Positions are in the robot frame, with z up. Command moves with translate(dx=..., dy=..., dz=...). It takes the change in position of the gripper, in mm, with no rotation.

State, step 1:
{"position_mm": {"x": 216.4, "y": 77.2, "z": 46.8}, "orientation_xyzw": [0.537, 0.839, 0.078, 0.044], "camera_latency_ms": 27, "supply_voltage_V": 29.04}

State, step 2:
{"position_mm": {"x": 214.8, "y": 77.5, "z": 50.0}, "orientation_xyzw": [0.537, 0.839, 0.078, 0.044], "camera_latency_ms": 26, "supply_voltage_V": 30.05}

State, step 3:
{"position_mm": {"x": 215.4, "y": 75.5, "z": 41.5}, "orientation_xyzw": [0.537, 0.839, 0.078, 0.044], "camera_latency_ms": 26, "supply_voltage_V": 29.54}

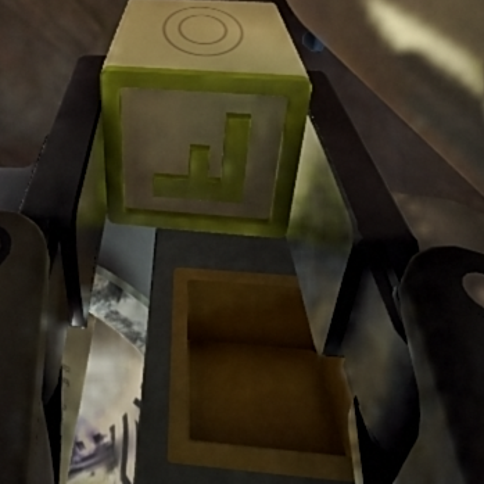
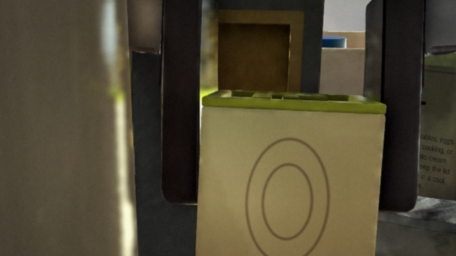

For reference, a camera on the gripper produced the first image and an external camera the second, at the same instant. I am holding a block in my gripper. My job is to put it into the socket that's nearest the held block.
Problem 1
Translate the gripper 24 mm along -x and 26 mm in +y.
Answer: translate(dx=-24.0, dy=26.0, dz=0.0)
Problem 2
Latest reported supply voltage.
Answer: 29.54 V
